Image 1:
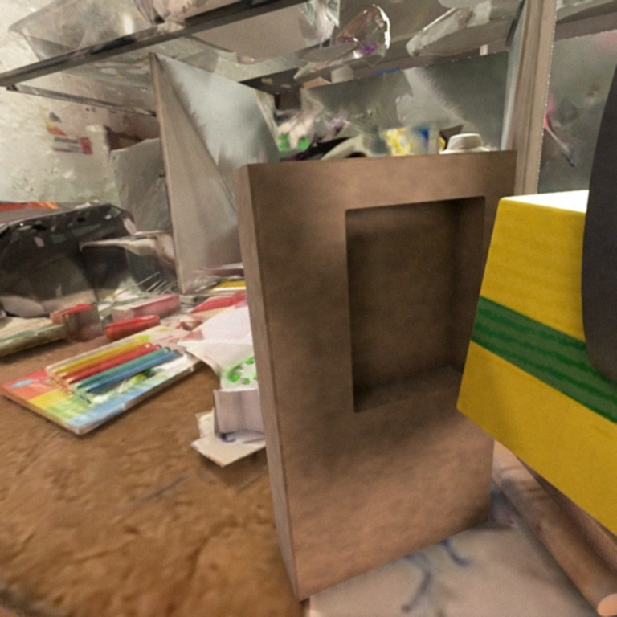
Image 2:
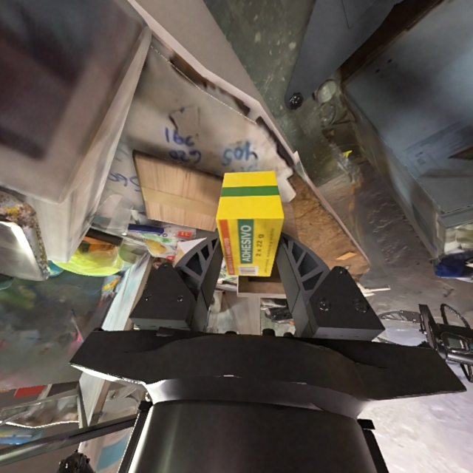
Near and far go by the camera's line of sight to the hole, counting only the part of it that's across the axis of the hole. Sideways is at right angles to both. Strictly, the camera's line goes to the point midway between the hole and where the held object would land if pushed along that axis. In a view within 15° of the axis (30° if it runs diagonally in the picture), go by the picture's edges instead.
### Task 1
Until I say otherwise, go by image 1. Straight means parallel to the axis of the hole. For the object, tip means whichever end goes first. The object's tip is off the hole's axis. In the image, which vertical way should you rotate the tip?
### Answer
Down

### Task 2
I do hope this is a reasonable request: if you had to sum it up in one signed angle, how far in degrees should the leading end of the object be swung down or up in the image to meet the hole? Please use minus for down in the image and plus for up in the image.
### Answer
-6°

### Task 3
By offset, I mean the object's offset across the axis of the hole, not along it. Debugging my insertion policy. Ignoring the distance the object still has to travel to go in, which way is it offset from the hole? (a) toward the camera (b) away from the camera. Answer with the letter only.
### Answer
b

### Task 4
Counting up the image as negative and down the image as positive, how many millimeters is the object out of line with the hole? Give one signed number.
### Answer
-10.9 mm

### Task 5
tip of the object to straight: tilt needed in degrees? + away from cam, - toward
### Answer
+10°

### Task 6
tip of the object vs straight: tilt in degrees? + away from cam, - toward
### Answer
-10°

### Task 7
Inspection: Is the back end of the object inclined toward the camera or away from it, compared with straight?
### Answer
The back end is inclined 10° away from the camera.
